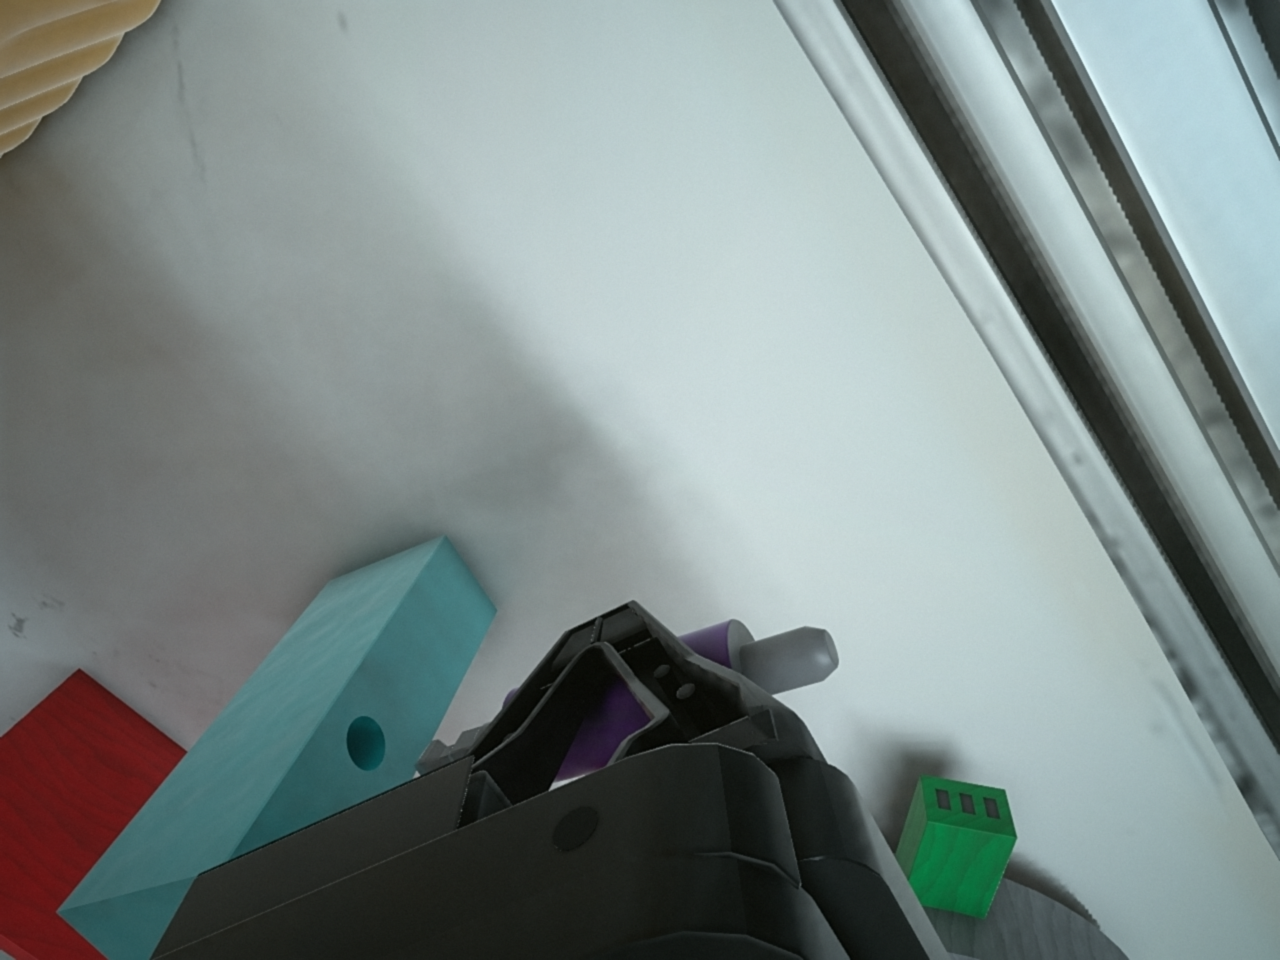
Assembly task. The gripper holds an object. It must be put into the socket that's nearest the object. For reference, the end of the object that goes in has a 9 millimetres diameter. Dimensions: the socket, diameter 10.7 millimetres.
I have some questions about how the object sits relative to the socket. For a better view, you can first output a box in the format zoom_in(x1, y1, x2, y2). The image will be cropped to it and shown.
zoom_in(300, 690, 500, 890)
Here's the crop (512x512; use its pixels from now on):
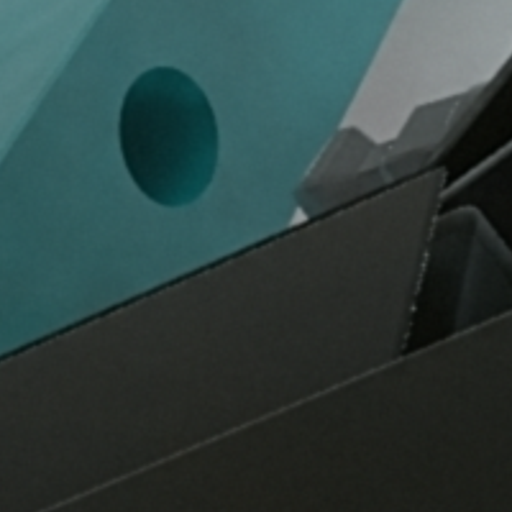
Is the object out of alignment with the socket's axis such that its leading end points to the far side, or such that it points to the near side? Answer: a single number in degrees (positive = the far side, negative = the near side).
0
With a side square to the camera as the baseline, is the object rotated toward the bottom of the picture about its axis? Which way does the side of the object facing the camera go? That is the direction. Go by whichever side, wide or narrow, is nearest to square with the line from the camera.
Yes
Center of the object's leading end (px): (310, 197)
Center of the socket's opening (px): (170, 136)
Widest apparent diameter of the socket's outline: 142 px
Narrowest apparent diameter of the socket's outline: 99 px
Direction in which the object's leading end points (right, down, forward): [-0.87, 0.34, 0.35]
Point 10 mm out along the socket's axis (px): (271, 105)
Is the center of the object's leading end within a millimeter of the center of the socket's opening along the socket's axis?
No
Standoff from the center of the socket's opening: 11.1 mm
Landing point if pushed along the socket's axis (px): (196, 230)
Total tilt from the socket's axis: 0°
